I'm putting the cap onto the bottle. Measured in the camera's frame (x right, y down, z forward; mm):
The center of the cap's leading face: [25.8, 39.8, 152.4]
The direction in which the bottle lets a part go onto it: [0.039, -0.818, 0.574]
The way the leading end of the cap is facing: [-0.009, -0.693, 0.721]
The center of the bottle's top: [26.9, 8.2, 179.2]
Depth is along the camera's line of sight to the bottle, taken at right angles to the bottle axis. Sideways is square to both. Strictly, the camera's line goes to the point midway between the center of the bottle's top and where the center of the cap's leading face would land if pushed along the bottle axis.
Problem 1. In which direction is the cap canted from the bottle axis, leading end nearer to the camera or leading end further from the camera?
further

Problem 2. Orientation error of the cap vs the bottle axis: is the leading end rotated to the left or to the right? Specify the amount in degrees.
4 deg left

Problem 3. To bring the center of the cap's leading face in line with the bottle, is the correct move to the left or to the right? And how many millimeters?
1.1 mm left

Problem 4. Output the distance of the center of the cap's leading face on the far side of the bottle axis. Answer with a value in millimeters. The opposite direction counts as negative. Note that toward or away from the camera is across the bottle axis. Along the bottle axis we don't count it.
-3.7
